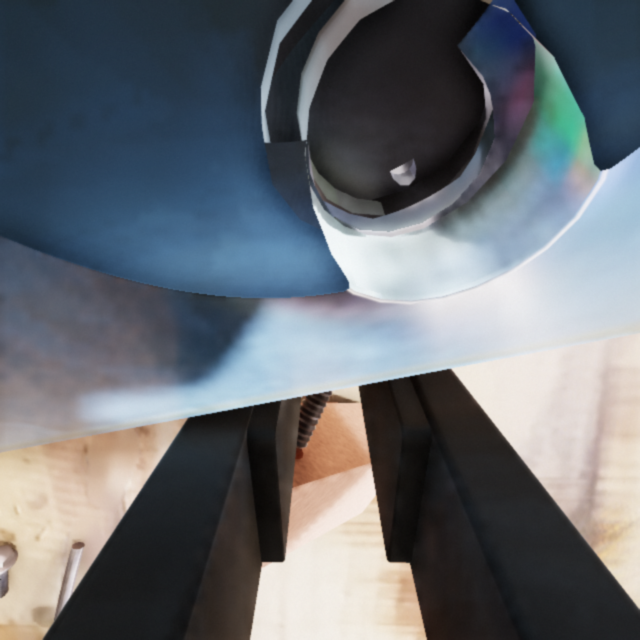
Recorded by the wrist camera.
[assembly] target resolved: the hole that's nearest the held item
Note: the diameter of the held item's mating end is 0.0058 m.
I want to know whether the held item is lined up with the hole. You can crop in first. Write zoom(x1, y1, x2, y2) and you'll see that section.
zoom(250, 380, 350, 480)
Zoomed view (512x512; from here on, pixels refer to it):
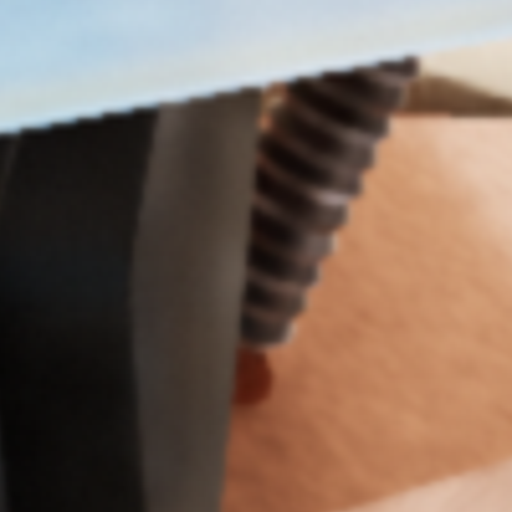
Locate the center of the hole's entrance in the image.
(212, 349)
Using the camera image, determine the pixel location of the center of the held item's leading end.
(230, 323)
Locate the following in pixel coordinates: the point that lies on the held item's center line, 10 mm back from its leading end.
(324, 130)
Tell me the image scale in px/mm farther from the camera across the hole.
12.0
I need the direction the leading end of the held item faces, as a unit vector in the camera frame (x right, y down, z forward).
[-0.43, 0.90, 0.02]
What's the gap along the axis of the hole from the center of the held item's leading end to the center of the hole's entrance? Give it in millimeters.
0.6 mm
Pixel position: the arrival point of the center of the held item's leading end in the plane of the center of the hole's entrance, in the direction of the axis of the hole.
(224, 332)
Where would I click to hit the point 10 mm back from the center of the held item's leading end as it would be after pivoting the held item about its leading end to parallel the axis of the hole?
(347, 157)
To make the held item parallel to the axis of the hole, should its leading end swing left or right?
left
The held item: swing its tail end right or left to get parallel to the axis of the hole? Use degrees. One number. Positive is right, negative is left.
9.1
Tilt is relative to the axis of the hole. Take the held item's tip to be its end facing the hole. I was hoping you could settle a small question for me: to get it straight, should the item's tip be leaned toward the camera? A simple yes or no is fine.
No
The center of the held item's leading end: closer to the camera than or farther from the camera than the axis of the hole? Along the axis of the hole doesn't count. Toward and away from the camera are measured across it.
farther
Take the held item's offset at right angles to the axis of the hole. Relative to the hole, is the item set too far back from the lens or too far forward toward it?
Too far back from the lens, 1.8 mm.
